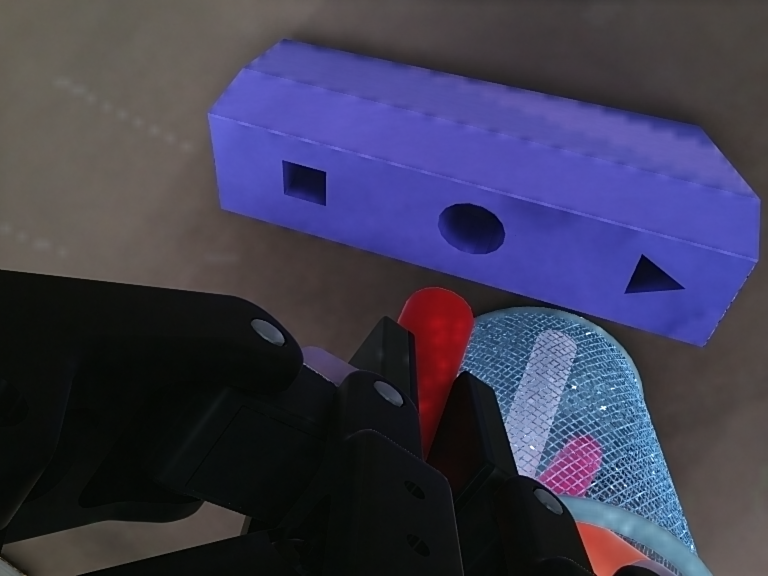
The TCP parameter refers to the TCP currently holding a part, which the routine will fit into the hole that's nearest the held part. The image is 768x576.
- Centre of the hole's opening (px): [471, 229]
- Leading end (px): [441, 311]
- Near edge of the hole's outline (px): [480, 205]
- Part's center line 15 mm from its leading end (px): [421, 360]
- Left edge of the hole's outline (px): [438, 217]
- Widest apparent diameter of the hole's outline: 70 px
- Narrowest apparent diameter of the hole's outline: 48 px
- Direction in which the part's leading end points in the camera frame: [0.31, -0.63, 0.71]
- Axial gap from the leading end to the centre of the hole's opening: 3.00 cm
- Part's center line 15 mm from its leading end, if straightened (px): [420, 366]
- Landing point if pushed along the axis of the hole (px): [475, 218]

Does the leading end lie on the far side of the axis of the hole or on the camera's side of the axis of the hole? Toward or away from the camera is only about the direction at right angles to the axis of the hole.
Camera's side

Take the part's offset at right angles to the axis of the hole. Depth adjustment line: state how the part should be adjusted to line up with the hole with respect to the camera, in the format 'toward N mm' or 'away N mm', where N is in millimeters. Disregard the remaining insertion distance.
away 4.1 mm

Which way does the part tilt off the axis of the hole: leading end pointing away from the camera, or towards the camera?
Away

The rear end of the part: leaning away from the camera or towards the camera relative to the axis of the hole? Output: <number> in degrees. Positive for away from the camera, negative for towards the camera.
-6.9
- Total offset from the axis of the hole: 0.41 cm
